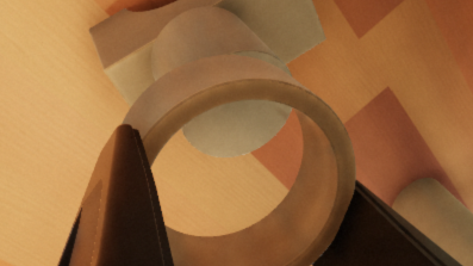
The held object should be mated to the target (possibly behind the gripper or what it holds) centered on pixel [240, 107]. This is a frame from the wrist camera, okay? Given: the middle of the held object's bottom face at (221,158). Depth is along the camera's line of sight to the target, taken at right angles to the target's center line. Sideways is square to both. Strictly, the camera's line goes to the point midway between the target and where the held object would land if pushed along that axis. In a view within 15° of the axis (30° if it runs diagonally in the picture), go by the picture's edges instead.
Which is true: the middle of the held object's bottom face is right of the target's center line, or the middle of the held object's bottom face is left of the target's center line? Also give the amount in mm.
Left, 9.1 mm
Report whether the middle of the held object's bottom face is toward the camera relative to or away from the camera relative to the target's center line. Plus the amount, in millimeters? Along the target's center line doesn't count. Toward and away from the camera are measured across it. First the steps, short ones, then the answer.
Leading end at (221,158), target at (240,107)
Gap along the axis ≈ 22.3 mm
Pushed straight on, it lands at (187,100)
Its miss has a component of 34.6 px toward the camera
Scale that way ≈ 3.57 px/mm
Offset = 34.6 / 3.57 = 9.7 mm
Answer: Toward, 9.7 mm
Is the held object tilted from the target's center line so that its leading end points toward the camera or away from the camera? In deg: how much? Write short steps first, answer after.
If it were straight, the held object would be seen about 41° from end-on
It's seen about 29° from end-on
Its tail end leans 41 - 29 = 12° toward the camera, so its leading end points away from the camera
Answer: Away, 12°
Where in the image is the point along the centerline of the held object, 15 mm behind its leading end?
(245,197)
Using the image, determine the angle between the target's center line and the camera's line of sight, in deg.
38°
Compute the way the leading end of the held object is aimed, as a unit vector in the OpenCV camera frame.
[-0.29, -0.30, 0.91]
